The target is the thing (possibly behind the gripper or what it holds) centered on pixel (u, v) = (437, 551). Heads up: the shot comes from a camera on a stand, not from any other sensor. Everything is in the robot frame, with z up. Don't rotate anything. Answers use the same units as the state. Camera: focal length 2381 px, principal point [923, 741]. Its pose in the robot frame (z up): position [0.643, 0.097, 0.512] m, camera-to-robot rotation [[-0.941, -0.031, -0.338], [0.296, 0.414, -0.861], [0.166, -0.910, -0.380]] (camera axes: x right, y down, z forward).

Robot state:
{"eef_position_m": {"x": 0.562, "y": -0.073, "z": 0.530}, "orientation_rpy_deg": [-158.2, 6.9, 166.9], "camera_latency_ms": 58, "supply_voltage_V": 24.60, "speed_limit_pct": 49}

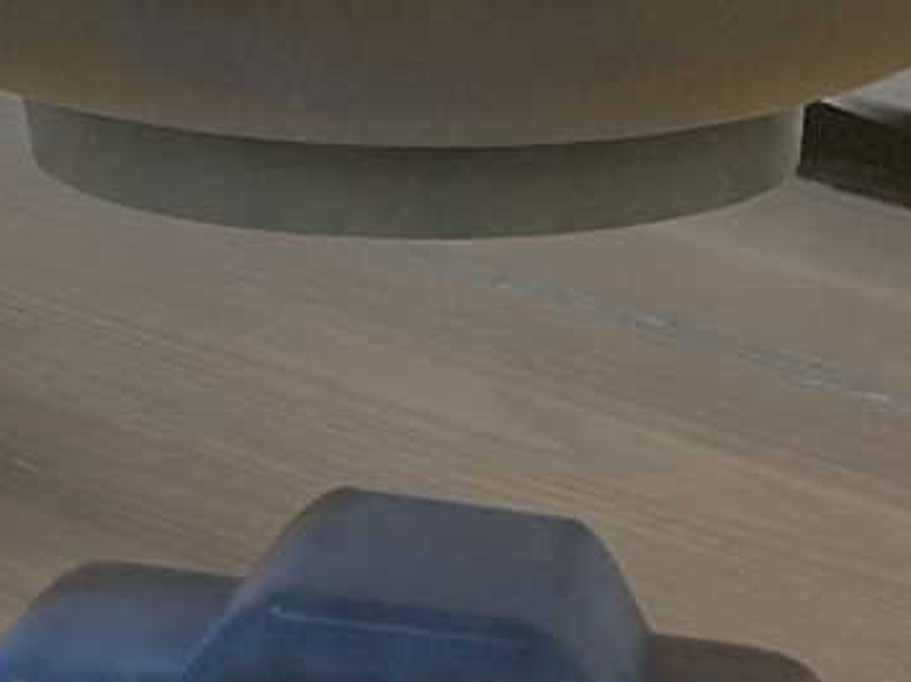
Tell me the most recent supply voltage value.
24.60 V

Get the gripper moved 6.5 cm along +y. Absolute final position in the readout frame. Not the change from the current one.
{"x": 0.562, "y": -0.008, "z": 0.530}

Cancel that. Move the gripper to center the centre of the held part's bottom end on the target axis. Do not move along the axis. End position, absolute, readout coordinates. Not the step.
{"x": 0.560, "y": -0.062, "z": 0.530}
